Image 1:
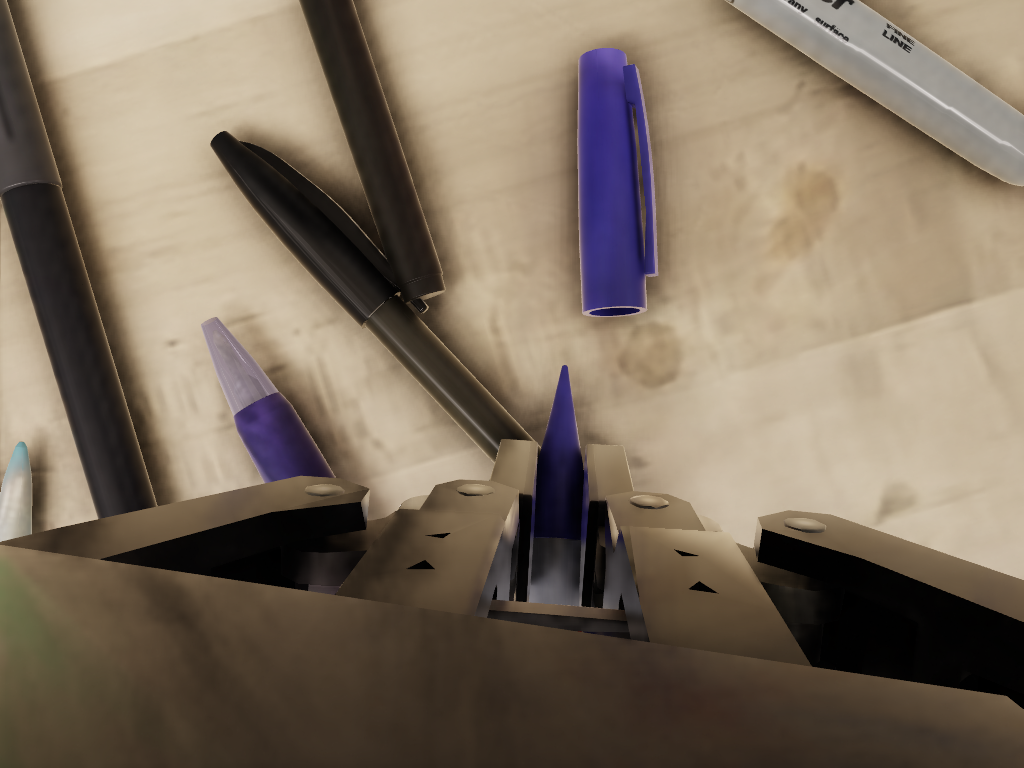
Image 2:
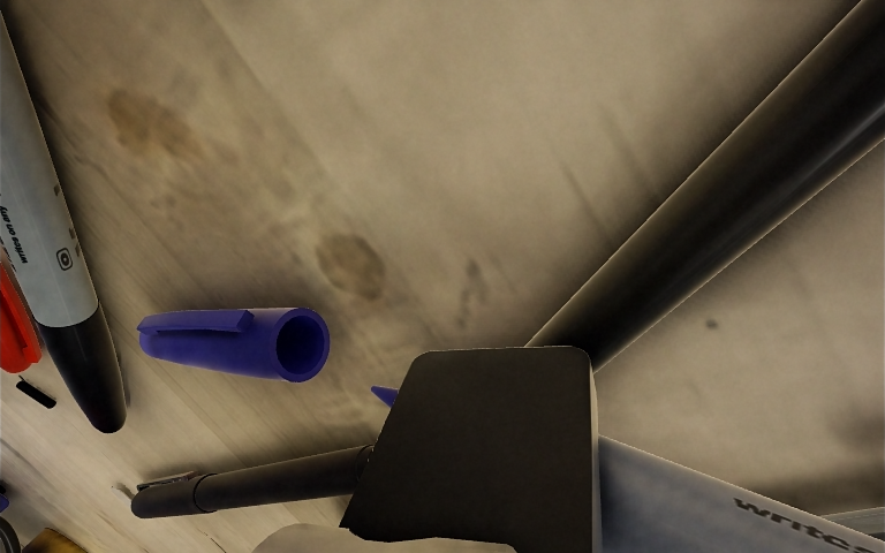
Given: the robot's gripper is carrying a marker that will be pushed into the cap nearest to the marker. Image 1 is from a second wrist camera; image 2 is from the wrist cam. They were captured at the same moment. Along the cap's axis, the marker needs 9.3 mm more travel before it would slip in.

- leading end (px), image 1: (564, 365)
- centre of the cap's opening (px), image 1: (614, 311)
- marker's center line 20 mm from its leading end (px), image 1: (559, 472)
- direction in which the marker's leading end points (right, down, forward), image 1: [0.06, -0.96, 0.27]
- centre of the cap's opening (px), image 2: (301, 344)
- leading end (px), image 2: (372, 388)
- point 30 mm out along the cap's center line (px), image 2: (456, 352)
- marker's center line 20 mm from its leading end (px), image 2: (469, 432)
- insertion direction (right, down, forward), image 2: [-0.80, 0.05, 0.59]
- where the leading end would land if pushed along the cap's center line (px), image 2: (332, 383)
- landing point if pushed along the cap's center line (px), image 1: (562, 315)

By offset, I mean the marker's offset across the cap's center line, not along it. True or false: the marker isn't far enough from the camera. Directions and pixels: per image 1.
False

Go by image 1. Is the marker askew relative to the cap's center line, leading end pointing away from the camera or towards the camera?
away

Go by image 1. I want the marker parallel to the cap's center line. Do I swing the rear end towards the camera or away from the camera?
away

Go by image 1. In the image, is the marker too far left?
Yes

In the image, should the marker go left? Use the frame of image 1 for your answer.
No

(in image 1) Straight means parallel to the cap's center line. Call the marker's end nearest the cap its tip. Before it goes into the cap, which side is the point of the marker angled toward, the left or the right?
It's angled toward the right.

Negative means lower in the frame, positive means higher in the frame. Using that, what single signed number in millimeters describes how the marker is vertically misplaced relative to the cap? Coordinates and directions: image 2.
-5.8 mm
